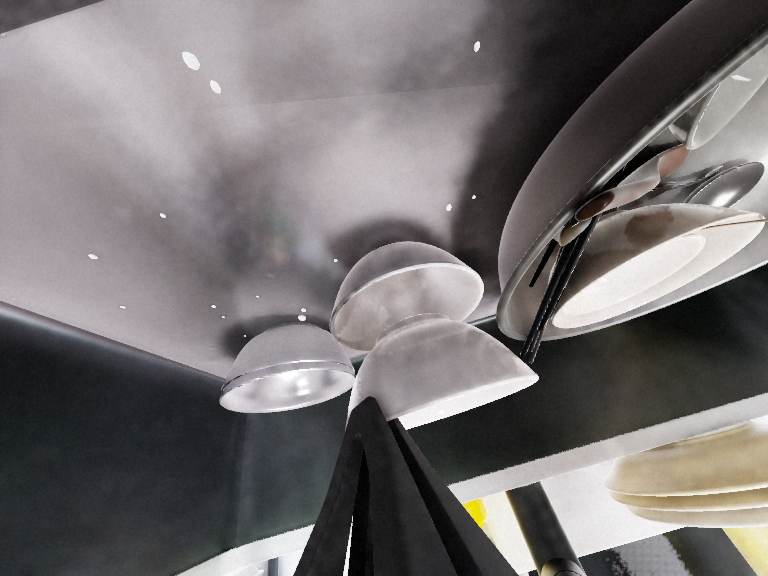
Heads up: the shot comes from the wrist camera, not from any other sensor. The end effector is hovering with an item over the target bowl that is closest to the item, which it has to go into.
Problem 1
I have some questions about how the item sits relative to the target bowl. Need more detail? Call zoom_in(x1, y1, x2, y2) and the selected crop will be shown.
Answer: zoom_in(280, 160, 580, 460)
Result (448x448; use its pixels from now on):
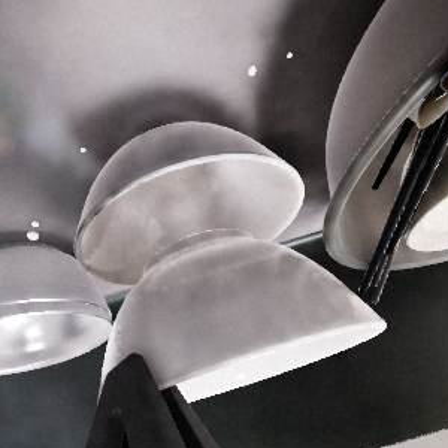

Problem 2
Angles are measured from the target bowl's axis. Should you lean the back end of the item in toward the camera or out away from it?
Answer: toward

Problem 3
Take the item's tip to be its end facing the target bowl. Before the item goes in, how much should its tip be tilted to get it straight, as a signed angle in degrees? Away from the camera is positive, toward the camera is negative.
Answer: +2.3°

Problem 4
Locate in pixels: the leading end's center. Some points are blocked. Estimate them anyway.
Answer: (197, 256)

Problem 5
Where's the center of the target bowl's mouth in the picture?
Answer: (192, 235)

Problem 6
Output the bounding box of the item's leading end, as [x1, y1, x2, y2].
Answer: [142, 226, 251, 281]

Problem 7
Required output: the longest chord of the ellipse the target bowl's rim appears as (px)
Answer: 228 px

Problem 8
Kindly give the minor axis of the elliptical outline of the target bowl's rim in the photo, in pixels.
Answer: 106 px

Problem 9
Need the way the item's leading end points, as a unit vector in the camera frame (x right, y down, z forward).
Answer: [-0.26, -0.80, 0.54]

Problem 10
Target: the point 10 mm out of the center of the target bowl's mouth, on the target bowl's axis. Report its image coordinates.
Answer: (198, 253)

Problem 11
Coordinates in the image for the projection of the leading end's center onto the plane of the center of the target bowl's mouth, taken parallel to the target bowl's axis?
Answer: (190, 235)
